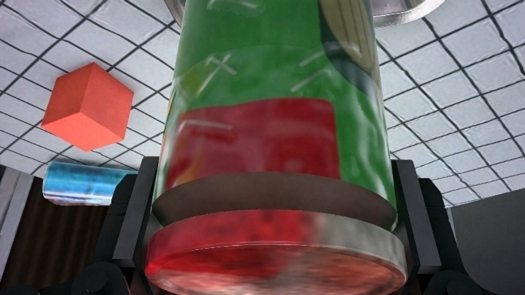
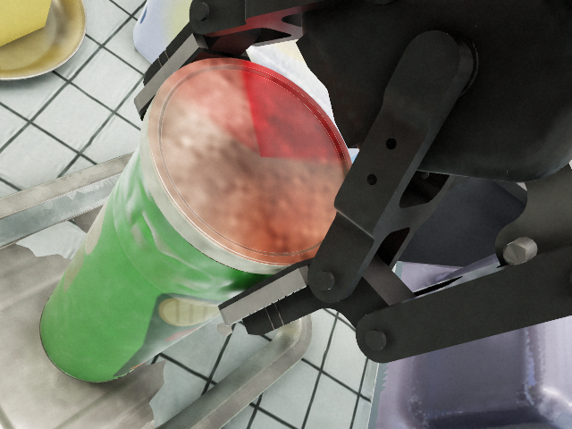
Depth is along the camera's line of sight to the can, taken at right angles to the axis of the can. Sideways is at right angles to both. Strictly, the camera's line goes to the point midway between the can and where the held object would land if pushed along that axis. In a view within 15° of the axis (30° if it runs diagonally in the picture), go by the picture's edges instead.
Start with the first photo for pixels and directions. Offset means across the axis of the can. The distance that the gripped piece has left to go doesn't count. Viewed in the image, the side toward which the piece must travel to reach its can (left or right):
Left
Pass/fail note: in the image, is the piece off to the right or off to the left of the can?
Off to the right
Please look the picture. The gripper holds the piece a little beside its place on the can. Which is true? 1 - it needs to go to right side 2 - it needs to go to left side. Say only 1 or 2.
2
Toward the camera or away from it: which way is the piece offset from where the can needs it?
Away
